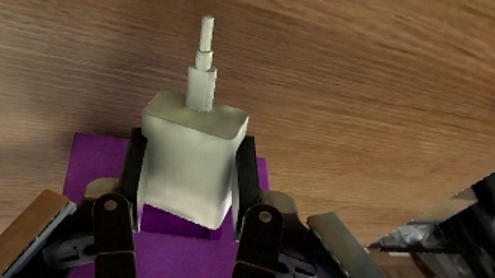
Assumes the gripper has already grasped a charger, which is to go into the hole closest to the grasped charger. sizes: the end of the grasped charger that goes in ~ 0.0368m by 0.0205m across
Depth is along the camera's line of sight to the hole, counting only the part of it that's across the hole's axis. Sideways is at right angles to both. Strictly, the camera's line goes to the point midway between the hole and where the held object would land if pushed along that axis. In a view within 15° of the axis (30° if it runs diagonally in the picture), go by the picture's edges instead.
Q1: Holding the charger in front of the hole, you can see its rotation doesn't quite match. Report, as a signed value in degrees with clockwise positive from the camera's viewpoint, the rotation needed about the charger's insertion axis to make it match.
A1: -25 degrees
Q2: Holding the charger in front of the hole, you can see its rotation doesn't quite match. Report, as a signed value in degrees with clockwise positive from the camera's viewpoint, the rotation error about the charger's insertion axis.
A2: +25 degrees
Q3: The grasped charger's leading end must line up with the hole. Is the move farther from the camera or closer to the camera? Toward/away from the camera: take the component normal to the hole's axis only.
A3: Farther
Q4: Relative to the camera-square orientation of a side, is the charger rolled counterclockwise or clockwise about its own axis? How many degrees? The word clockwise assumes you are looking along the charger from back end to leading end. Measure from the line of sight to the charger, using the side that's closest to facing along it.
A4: 19 deg clockwise
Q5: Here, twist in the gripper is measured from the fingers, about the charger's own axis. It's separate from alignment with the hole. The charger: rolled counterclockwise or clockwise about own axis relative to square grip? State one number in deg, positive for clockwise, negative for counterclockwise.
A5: 21
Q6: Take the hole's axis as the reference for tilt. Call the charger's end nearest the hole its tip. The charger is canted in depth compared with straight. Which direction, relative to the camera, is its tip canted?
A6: Toward the camera
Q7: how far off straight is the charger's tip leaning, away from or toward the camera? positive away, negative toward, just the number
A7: -11°
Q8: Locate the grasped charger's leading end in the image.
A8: [184, 214]
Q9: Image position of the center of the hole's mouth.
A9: [181, 214]
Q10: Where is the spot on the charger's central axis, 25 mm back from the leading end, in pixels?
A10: [188, 173]
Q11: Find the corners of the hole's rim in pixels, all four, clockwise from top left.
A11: [142, 189], [220, 199], [222, 241], [139, 231]
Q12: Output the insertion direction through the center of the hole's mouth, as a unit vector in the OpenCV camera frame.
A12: [-0.14, 0.61, 0.78]
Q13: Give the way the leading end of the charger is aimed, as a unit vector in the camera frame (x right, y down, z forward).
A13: [-0.02, 0.80, 0.61]
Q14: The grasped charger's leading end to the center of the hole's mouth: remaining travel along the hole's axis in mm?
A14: 6.8 mm
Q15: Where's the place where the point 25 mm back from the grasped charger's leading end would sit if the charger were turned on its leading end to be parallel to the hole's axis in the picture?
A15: [196, 186]
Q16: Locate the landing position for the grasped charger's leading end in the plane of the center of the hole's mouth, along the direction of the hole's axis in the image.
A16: [181, 221]
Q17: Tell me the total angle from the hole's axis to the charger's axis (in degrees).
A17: 16
